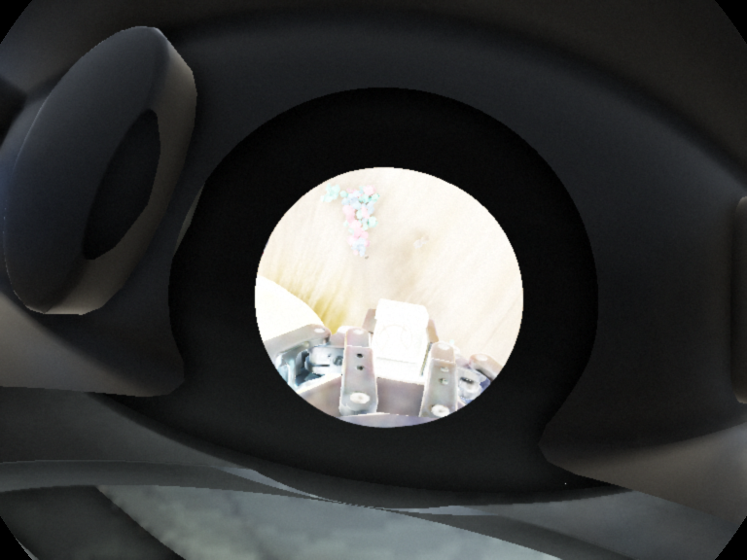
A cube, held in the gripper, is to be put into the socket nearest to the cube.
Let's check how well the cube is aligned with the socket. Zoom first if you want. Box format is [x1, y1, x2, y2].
[310, 250, 440, 380]
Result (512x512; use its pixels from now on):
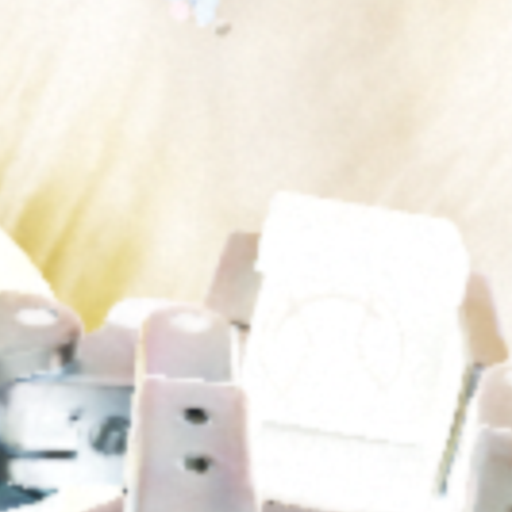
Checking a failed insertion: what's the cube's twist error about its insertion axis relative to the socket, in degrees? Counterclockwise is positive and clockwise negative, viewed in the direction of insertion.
4.8°
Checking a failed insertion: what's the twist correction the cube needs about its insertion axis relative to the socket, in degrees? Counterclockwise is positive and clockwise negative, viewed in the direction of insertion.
-4.8°
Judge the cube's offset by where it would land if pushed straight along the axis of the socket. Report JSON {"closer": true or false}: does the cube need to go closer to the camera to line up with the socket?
{"closer": false}
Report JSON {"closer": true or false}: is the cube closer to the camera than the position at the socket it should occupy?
{"closer": true}
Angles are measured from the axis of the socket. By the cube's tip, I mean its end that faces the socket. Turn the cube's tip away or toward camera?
away
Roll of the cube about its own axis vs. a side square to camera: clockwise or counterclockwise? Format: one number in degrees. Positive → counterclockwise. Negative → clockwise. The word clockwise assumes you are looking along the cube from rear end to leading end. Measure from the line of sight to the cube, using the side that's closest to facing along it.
+2.7
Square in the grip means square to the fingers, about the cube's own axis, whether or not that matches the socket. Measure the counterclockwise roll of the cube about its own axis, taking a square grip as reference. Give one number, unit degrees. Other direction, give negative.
-0.6
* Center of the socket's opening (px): (345, 404)
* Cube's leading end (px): (332, 399)
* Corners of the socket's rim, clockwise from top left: (266, 358), (443, 379), (438, 456), (233, 430)
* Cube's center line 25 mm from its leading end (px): (360, 252)
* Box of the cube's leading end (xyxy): [229, 355, 430, 449]
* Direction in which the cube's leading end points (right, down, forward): [-0.16, 0.98, 0.12]
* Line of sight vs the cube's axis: 70.3 degrees
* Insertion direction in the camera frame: [-0.07, 0.98, 0.18]
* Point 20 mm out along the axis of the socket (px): (357, 295)
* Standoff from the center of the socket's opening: 5.6 mm
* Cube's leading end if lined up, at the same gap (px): (348, 374)
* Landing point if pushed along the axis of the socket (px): (329, 430)
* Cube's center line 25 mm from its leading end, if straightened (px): (347, 252)
